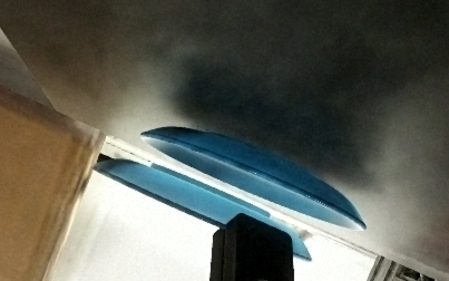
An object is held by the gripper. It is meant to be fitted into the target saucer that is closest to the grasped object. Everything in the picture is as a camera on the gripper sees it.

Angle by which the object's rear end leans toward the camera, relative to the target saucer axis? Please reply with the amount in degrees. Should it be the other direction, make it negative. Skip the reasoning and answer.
0

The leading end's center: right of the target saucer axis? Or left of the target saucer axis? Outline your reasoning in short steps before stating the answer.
Leading end at [211, 188], target saucer at [247, 183]
Gap along the axis ≈ 7.8 mm
Pushed straight in, it lands at [218, 171]
Its miss has a component of 32.2 px left
Scale that way ≈ 2.38 px/mm
Offset = 32.2 / 2.38 = 13.5 mm
Answer: left

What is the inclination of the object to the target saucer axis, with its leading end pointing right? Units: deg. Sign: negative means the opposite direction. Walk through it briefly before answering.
Leading end at [211, 188]
10 mm back along its center line: [201, 210]
If it were straight, that would be at [201, 210]
The difference has a component of 0.0 px right
At about 2.36 px/mm, that's 0.0 / 2.36 = 0.0 mm
Its rear end leans asin(0.0 / 10) = 0° that way
Answer: 0
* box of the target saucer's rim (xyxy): [145, 138, 357, 228]
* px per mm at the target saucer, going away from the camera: 0.2
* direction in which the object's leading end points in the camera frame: [0.39, -0.92, -0.03]
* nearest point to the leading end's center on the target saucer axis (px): [240, 200]
